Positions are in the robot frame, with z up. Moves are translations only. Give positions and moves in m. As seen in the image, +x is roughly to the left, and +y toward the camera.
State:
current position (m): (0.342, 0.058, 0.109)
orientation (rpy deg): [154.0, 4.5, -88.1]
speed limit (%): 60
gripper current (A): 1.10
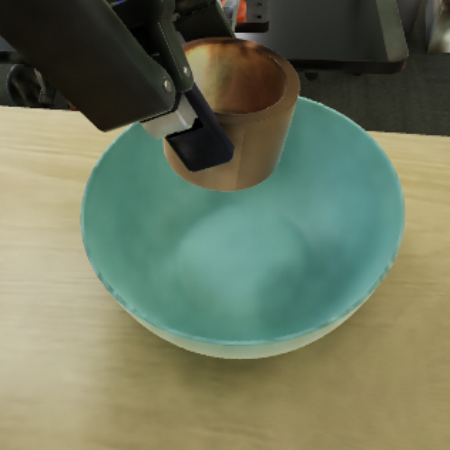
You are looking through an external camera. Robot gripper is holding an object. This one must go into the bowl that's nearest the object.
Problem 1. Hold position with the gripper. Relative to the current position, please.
(0.000, 0.000, 0.000)
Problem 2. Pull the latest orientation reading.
[154.0, 4.5, -88.1]
